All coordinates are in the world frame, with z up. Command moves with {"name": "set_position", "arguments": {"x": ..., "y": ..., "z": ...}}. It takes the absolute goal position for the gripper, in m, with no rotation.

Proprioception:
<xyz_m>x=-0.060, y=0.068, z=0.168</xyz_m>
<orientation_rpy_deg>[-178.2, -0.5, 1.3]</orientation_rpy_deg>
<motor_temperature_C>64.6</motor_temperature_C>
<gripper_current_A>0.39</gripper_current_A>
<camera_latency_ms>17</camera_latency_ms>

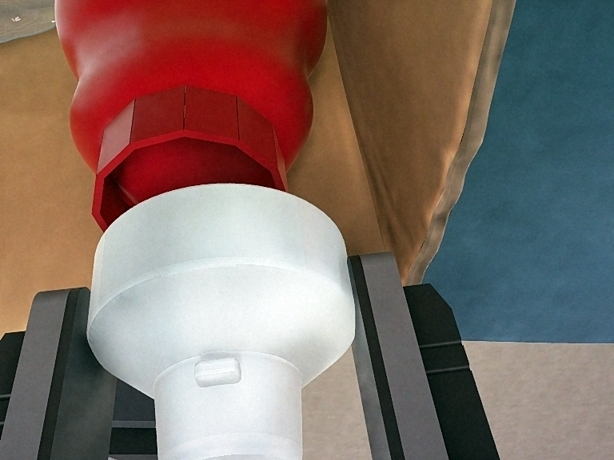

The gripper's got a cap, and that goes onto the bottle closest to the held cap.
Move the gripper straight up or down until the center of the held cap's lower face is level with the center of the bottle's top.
{"name": "set_position", "arguments": {"x": -0.060, "y": 0.068, "z": 0.154}}

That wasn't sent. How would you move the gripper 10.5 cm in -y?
{"name": "set_position", "arguments": {"x": -0.060, "y": -0.037, "z": 0.168}}
